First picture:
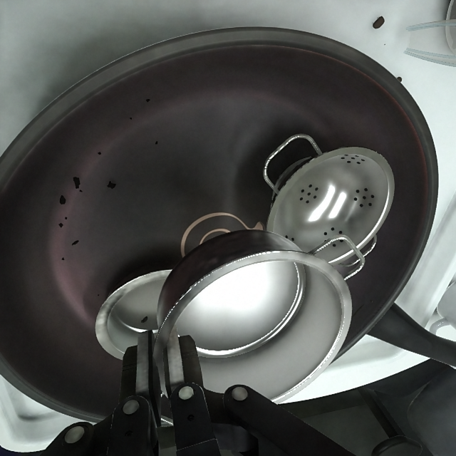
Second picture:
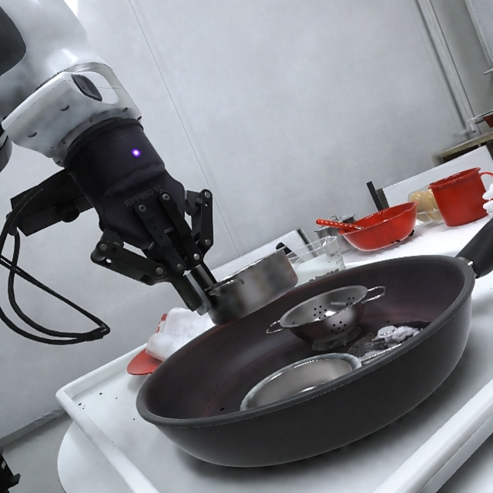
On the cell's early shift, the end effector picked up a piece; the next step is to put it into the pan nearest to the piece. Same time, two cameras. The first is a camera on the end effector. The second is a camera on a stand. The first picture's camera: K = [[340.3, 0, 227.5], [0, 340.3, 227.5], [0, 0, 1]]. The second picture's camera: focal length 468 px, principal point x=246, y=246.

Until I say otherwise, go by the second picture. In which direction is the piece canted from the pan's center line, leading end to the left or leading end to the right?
Right
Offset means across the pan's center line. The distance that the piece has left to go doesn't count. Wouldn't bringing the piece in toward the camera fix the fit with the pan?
Yes
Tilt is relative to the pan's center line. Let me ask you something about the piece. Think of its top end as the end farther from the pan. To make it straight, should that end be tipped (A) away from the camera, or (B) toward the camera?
B
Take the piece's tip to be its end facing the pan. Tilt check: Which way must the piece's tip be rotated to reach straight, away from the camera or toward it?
The tip must be rotated 5.7° away from the camera.
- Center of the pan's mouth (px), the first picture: x=241, y=292
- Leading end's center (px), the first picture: x=236, y=297
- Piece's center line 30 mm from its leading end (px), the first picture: x=255, y=334
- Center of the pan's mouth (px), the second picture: x=295, y=322
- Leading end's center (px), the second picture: x=258, y=304
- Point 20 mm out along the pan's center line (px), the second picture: x=286, y=302
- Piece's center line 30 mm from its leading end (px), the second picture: x=243, y=276
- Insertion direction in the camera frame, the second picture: [0.39, 0.92, 0.08]
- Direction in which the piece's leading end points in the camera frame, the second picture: [0.47, 0.88, -0.02]
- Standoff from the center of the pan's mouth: 26.3 mm
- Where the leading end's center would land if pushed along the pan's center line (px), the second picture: x=268, y=329
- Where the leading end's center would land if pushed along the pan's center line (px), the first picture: x=222, y=268
